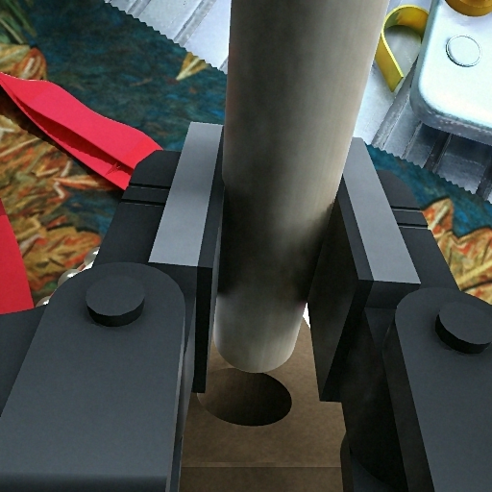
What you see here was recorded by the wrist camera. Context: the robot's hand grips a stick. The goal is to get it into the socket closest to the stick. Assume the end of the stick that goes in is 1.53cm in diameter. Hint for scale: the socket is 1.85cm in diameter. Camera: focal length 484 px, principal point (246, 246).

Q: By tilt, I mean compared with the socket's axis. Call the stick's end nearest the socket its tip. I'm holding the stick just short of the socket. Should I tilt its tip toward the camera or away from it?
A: Toward the camera.
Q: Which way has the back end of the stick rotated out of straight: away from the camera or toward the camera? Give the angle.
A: Toward the camera, 26°
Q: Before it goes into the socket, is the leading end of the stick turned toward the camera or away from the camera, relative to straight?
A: away
